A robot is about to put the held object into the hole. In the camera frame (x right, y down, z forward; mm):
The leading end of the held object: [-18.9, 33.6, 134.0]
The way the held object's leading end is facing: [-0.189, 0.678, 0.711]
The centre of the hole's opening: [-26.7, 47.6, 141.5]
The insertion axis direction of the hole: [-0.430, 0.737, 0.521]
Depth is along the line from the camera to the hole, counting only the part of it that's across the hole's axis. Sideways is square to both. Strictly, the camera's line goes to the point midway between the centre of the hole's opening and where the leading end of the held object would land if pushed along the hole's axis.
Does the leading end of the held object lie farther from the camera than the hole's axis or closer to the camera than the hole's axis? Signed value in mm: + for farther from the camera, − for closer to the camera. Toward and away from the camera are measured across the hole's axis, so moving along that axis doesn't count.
2.0
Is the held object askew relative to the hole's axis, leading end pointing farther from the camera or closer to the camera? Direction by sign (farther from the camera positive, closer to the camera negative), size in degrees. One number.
15
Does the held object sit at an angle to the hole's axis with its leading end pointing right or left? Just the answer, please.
Right
